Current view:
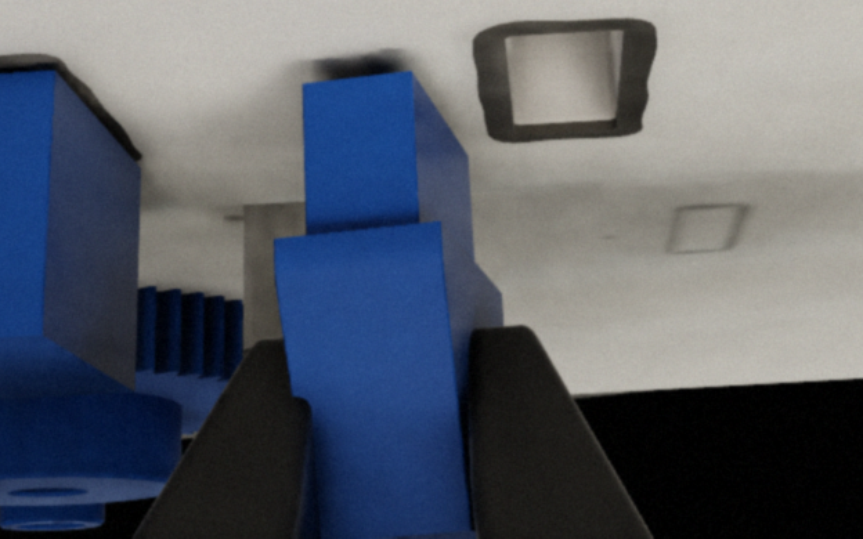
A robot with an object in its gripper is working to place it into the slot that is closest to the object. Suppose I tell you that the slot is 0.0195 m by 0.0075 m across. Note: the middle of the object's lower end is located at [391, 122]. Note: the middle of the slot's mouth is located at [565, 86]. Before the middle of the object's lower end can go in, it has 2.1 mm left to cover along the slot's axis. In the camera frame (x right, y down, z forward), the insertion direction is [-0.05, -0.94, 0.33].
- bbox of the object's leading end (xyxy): [301, 70, 468, 166]
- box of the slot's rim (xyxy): [503, 29, 627, 135]
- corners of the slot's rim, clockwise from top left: [503, 36], [627, 29], [617, 129], [513, 135]
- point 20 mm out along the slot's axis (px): [584, 389]
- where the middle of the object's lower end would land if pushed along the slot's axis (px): [390, 92]
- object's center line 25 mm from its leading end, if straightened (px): [401, 516]
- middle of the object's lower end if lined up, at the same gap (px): [567, 116]
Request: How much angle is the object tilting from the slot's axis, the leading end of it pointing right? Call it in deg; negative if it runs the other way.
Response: -1.0
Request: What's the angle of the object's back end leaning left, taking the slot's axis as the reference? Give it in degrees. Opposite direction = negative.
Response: -1.0
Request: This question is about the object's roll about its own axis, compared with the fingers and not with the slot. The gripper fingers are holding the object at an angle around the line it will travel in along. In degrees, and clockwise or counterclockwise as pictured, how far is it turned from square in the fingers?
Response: 8.6 degrees, counterclockwise
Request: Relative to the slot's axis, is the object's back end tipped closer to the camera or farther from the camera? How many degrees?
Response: farther, 0.4 deg
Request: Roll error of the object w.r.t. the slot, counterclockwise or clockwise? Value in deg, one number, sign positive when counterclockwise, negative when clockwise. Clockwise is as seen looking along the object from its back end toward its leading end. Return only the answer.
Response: 7.4
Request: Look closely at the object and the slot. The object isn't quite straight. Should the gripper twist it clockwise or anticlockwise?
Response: clockwise
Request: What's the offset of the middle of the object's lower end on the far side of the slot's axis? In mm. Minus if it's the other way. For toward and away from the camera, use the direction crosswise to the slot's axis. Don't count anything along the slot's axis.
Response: -0.4
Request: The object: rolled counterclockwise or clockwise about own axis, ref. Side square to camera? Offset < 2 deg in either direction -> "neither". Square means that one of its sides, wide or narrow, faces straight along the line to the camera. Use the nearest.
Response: counterclockwise
